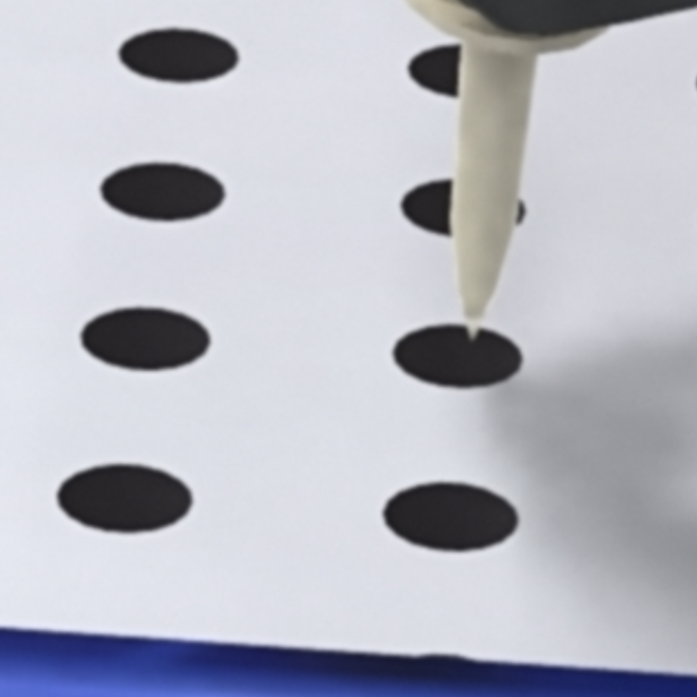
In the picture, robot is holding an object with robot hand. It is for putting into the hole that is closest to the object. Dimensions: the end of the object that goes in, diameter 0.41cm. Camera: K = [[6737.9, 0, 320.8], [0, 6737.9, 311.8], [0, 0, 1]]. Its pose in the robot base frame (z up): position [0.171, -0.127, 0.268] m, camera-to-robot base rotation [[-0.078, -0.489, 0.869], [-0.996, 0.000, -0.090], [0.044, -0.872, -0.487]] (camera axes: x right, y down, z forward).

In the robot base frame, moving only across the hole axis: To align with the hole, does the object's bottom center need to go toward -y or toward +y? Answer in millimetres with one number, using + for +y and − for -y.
+1
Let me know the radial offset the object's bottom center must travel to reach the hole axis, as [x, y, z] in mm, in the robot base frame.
[2.6, 0.7, 0.0]
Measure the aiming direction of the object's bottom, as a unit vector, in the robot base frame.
[0.05, 0.02, -1.00]
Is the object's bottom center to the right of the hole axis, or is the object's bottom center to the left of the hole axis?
Right
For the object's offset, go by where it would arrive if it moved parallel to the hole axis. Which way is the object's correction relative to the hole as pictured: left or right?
Left
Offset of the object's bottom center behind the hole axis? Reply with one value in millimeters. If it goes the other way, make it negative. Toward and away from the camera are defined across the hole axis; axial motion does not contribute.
-3
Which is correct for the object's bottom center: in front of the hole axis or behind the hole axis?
In front
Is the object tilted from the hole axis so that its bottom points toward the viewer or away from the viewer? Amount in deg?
Away, 2.8°
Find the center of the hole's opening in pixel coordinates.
(457, 356)
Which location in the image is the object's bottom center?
(471, 341)
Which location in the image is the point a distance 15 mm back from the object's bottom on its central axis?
(487, 175)
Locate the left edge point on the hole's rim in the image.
(391, 352)
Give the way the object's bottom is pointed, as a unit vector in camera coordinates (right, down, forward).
[-0.07, 0.85, 0.53]
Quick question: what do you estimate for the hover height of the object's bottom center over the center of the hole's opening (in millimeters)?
3 mm
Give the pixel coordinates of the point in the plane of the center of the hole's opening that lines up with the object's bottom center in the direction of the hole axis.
(469, 373)
